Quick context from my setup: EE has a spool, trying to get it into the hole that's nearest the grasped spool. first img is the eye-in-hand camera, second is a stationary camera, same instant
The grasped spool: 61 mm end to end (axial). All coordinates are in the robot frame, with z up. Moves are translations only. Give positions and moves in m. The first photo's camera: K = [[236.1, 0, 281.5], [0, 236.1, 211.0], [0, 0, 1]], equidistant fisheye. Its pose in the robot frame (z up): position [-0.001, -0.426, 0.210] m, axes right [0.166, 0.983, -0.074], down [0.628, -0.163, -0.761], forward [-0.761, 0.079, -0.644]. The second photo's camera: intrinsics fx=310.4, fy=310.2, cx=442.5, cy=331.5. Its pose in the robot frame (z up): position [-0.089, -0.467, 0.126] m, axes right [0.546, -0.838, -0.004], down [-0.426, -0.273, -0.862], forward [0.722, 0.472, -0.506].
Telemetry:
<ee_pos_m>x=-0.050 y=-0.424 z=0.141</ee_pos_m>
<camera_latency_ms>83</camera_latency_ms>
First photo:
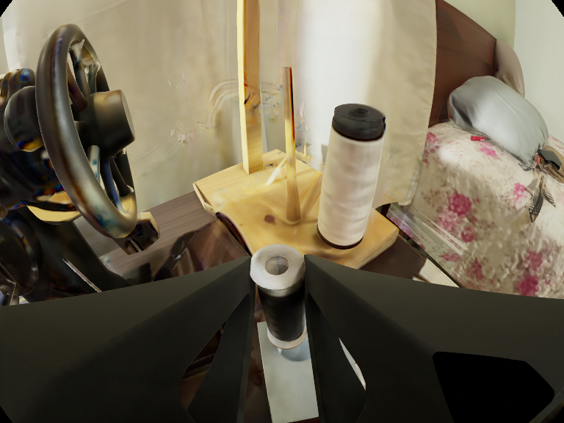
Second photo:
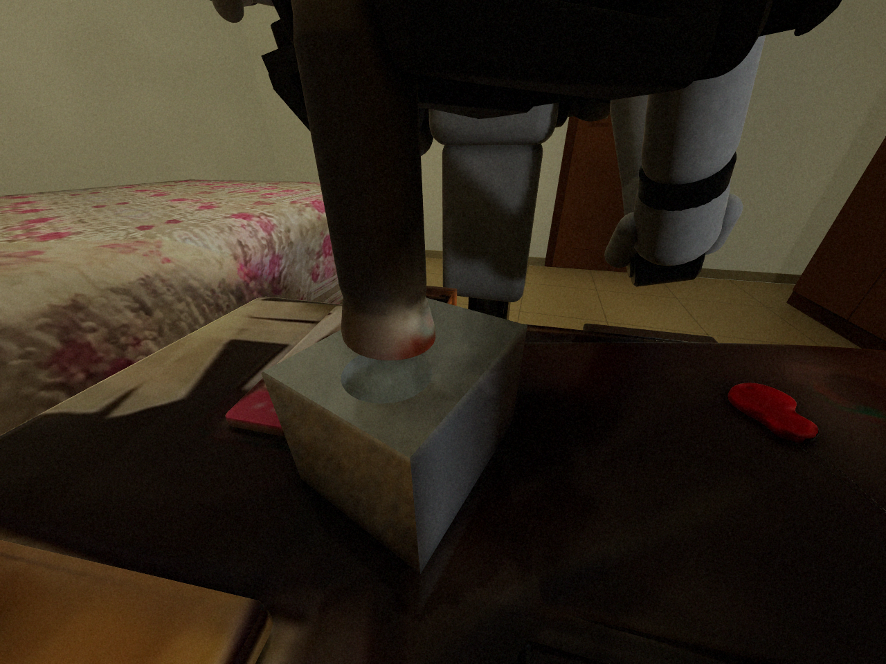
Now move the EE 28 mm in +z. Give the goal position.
x=-0.050 y=-0.424 z=0.169
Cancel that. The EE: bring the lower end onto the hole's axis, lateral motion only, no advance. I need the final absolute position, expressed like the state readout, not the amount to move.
x=-0.047 y=-0.419 z=0.141
